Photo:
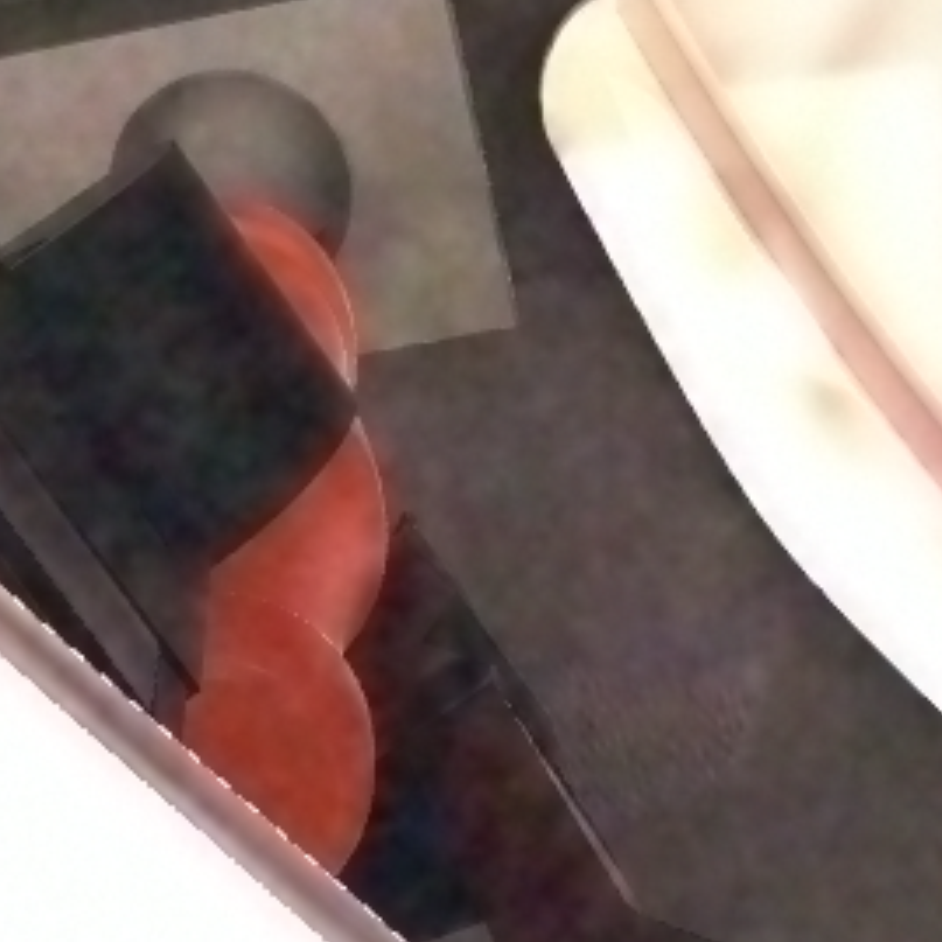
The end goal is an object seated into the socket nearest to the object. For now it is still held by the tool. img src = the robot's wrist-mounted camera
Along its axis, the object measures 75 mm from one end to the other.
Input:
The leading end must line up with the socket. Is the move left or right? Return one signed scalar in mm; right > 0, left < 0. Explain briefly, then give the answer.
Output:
Leading end at (215, 329), socket at (229, 190)
Gap along the axis ≈ 35.0 mm
Pushed straight in, it lands at (234, 193)
Its miss has a component of 4.9 px right
Scale that way ≈ 7.96 px/mm
Offset = 4.9 / 7.96 = 0.6 mm
Answer: -0.6
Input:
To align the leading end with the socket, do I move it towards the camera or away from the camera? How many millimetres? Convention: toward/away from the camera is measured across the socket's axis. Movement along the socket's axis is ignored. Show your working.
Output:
Leading end at (215, 329), socket at (229, 190)
Gap along the axis ≈ 35.0 mm
Pushed straight in, it lands at (234, 193)
Its miss has a component of 2.1 px away from the camera
Scale that way ≈ 7.61 px/mm
Offset = 2.1 / 7.61 = 0.3 mm
Answer: towards, 0.3 mm
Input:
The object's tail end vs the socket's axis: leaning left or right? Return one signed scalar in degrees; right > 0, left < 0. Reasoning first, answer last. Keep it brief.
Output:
Leading end at (215, 329)
50 mm back along its center line: (214, 587)
If it were straight, that would be at (174, 631)
The difference has a component of 33.6 px right
At about 12.46 px/mm, that's 33.6 / 12.46 = 2.7 mm
Its tail end leans asin(2.7 / 50) = 3° that way, so its leading end points left
Answer: 3
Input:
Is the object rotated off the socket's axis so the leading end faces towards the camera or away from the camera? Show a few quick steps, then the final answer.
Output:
If it were straight, the object would be seen about 27° from end-on
It's seen about 23° from end-on
Its tail end leans 27 - 23 = 4° towards the camera, so its leading end points away from the camera
Answer: away
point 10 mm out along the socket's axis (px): (225, 225)
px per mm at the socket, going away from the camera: 7.6
